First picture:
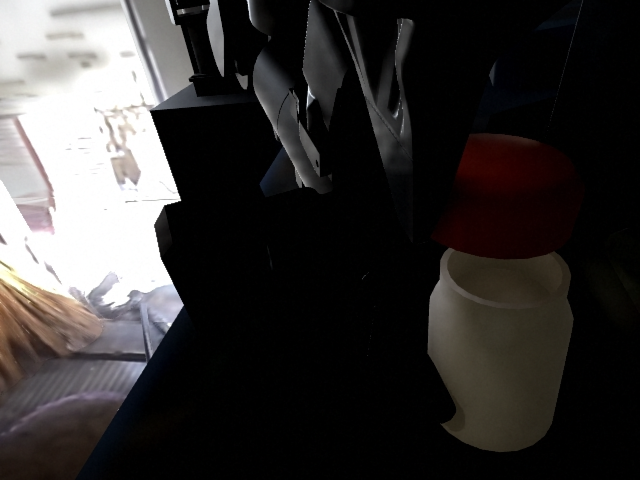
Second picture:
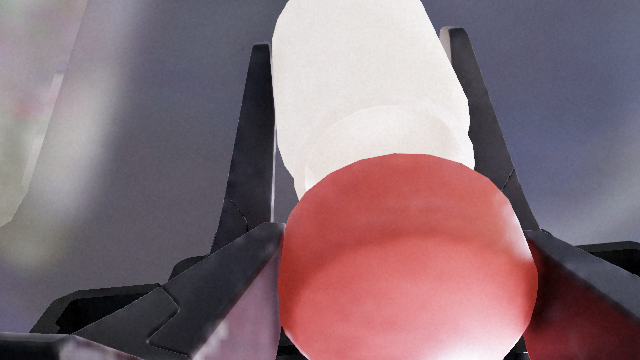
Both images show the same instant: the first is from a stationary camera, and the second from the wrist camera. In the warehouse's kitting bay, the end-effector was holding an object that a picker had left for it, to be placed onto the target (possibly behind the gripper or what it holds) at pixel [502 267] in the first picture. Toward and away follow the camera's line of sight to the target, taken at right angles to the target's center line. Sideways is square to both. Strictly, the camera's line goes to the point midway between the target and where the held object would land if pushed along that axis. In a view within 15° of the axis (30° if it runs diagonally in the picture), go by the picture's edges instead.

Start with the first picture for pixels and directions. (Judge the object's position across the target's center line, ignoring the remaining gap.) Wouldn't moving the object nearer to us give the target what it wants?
Yes
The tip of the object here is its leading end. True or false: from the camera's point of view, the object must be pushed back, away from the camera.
False
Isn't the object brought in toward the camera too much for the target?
No
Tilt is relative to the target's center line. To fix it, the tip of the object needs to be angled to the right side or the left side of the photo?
It needs to be angled to the right side.
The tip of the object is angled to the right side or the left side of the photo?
It is angled to the left side.
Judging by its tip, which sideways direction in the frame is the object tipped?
Left
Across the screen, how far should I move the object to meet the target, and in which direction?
5.4 mm to the right
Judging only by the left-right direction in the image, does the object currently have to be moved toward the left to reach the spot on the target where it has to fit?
No
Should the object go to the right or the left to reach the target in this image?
The right
